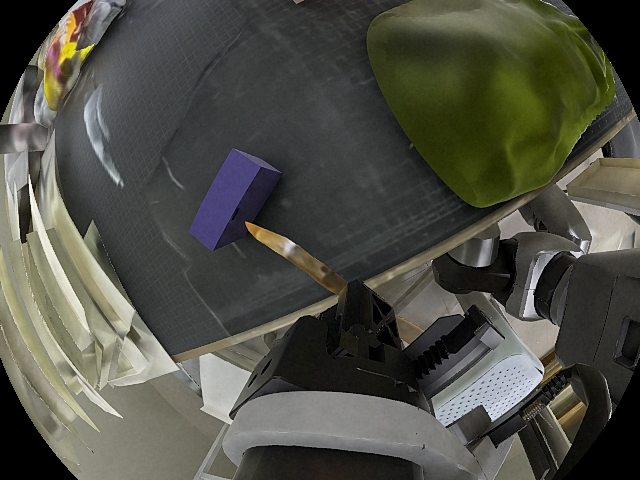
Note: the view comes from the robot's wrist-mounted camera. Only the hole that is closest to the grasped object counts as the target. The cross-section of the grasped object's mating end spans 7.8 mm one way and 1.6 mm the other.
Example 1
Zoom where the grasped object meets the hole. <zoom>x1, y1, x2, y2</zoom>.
<zoom>210, 180, 310, 280</zoom>
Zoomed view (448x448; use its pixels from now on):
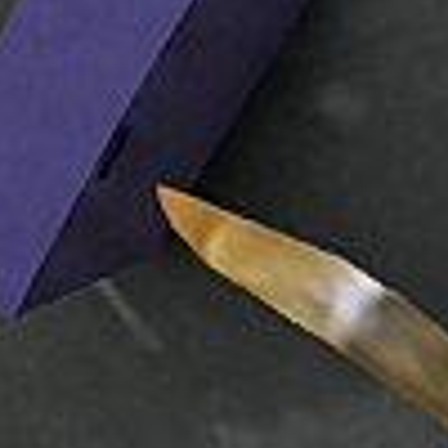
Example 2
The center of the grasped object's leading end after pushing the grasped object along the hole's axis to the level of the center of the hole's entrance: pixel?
[116, 158]
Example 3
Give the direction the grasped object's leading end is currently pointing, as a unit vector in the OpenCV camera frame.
[-0.81, -0.58, -0.04]
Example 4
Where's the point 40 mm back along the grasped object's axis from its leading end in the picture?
[384, 354]
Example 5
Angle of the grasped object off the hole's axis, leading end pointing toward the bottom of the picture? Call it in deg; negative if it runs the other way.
0
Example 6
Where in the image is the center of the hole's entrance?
[113, 154]
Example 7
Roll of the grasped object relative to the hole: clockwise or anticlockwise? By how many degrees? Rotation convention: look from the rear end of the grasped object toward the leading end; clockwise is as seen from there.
Hard to tell from this view: somewhere between 18° clockwise and 20° anticlockwise. I'd look again from closer, or from another side.
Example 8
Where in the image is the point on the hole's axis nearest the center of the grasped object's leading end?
[153, 184]
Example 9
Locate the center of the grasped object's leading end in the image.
[155, 188]
